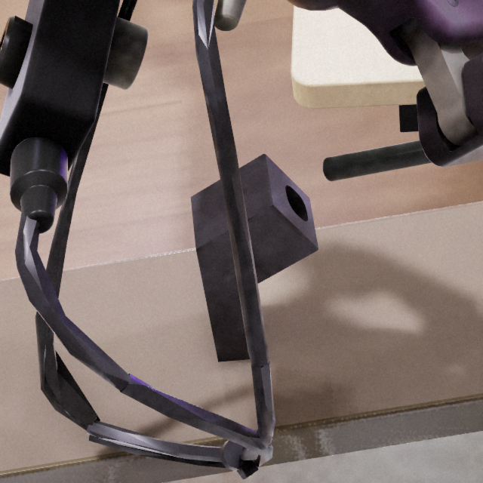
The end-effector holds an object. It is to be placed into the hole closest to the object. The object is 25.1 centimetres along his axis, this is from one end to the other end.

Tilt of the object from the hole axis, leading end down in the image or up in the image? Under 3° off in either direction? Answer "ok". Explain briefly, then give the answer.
Leading end at (325, 170)
30 mm back along its center line: (407, 154)
If it were straight, that would be at (399, 127)
The difference has a component of 28.0 px down in the image
At about 2.97 px/mm, that's 28.0 / 2.97 = 9.4 mm
Its tail end leans asin(9.4 / 30) = 18° that way, so its leading end points up in the image
=> Up

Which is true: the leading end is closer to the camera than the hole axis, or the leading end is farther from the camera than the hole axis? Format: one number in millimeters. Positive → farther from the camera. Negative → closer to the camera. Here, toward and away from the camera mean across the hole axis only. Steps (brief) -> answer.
Leading end at (325, 170), hole at (296, 203)
Gap along the axis ≈ 14.4 mm
Pushed straight in, it lands at (290, 190)
Its miss has a component of 1.5 px farther from the camera
Scale that way ≈ 0.93 px/mm
Offset = 1.5 / 0.93 = 1.6 mm
=> 1.6
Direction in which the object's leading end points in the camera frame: [-0.91, 0.16, 0.39]
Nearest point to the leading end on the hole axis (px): (331, 183)
